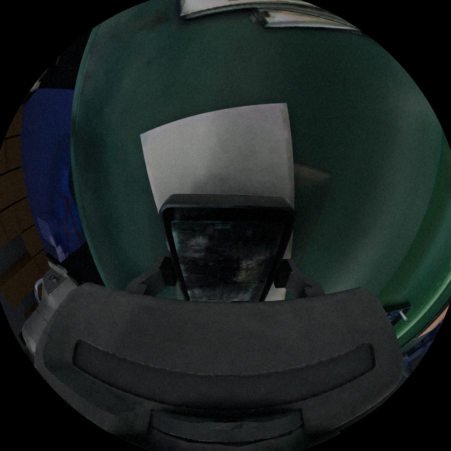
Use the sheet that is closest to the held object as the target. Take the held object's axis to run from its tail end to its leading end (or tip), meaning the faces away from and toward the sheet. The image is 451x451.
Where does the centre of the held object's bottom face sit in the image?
(225, 261)
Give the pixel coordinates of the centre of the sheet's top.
(227, 255)
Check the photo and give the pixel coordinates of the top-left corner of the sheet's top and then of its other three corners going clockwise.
(139, 133), (287, 102), (281, 322), (199, 319)
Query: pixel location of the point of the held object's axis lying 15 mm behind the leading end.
(225, 275)
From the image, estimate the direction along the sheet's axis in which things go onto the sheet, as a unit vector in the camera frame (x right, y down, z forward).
[0.17, -0.44, 0.88]
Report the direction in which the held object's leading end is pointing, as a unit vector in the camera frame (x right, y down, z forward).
[0.01, -0.60, 0.80]
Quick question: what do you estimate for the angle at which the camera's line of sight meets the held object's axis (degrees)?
49
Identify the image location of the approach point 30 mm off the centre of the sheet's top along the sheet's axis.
(221, 278)
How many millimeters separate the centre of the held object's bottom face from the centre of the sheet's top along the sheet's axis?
17.3 mm
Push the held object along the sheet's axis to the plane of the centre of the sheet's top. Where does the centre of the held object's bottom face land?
(229, 249)
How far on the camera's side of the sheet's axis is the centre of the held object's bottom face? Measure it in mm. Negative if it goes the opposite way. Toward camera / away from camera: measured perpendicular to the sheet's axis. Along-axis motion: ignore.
7.9
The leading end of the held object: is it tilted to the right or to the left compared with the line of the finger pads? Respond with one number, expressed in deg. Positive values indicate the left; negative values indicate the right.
0
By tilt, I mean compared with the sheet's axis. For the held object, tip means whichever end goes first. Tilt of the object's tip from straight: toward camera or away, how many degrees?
Toward, 8°
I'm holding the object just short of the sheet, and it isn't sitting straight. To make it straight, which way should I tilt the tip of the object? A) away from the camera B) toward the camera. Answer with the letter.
A
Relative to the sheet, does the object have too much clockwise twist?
Yes.
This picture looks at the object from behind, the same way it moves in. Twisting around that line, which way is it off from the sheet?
Clockwise.
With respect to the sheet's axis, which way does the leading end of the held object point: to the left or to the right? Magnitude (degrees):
11° left
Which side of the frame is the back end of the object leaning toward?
Right
